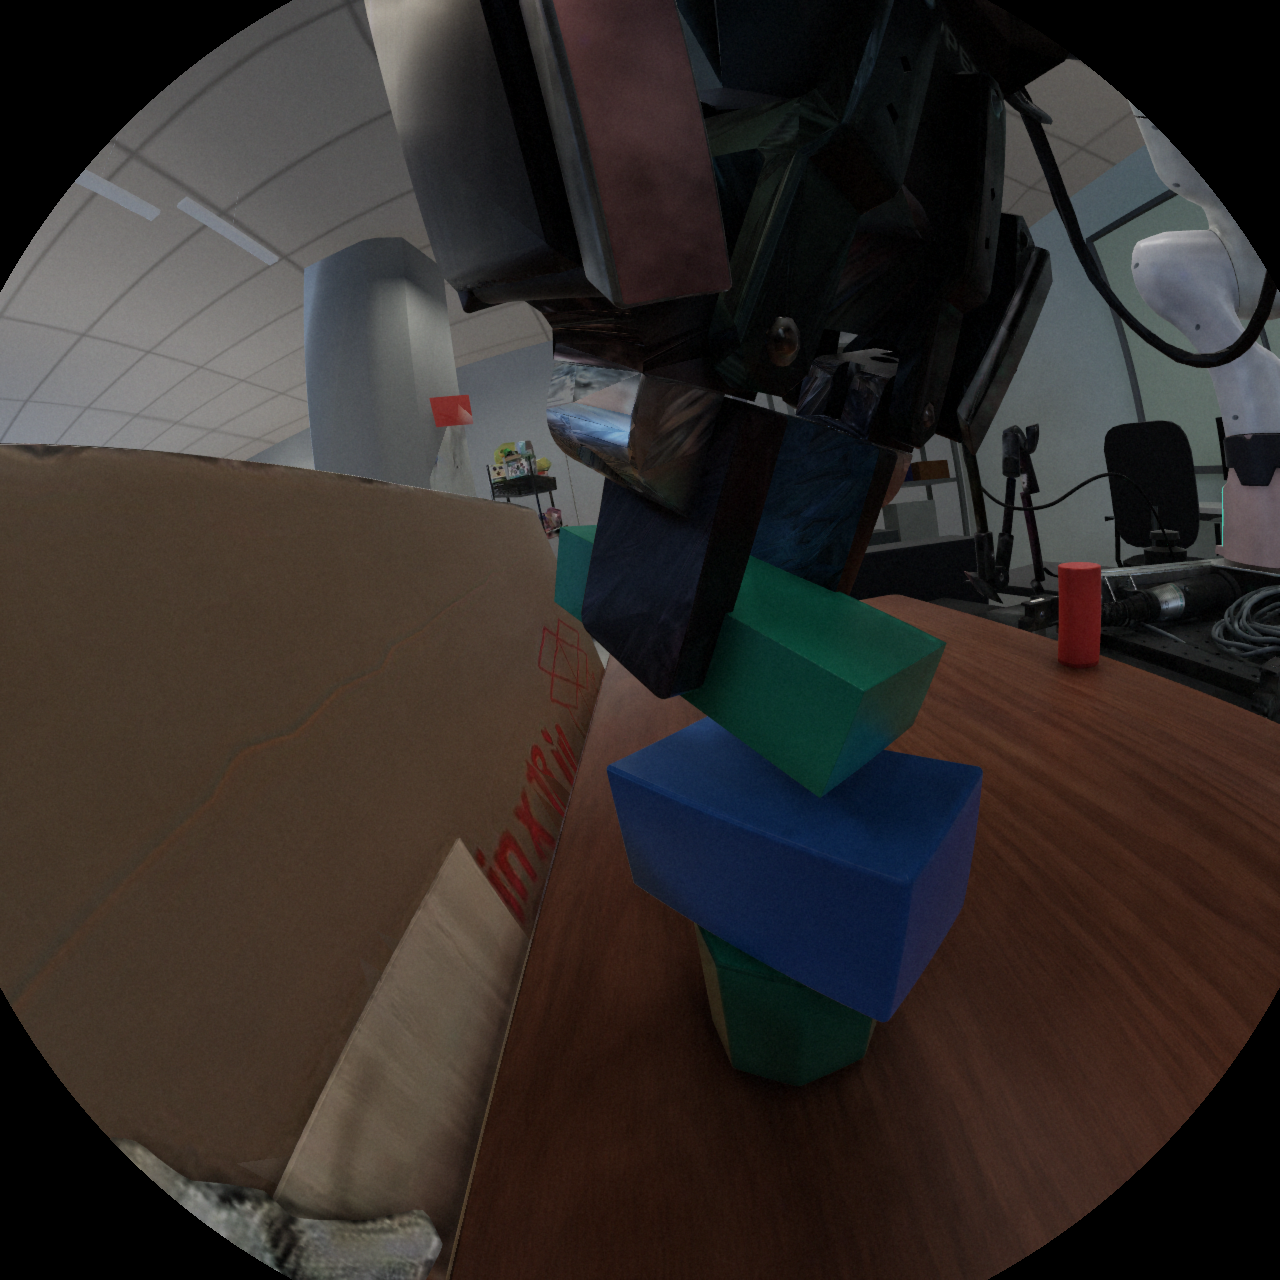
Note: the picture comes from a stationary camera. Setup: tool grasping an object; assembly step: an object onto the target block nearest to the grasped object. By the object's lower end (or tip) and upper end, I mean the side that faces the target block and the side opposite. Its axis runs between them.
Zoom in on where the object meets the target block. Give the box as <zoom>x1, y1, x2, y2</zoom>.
<zoom>370, 390, 1080, 1100</zoom>
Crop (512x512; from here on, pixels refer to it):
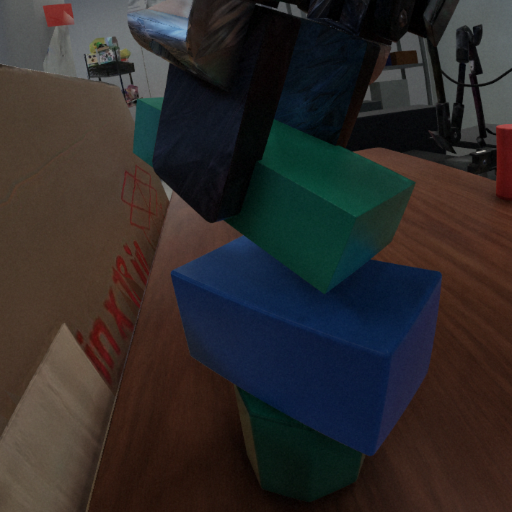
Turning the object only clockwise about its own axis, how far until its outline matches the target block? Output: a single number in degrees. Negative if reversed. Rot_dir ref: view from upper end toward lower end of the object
0
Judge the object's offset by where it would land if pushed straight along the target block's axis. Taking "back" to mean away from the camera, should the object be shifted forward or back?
forward
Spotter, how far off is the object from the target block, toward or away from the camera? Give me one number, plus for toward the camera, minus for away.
-7.5 mm
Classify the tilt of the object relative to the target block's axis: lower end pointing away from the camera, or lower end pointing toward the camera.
Away
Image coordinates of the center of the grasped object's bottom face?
(252, 193)
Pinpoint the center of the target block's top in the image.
(295, 274)
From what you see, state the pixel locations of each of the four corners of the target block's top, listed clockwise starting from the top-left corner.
(166, 270), (246, 231), (445, 270), (389, 357)
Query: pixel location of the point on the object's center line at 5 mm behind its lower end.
(256, 173)
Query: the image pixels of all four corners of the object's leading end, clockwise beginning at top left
(132, 152), (213, 141), (391, 242), (324, 294)
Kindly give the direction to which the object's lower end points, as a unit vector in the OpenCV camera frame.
[-0.14, 0.89, 0.43]
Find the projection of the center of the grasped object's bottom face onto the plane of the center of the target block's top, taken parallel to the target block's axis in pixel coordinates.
(262, 264)
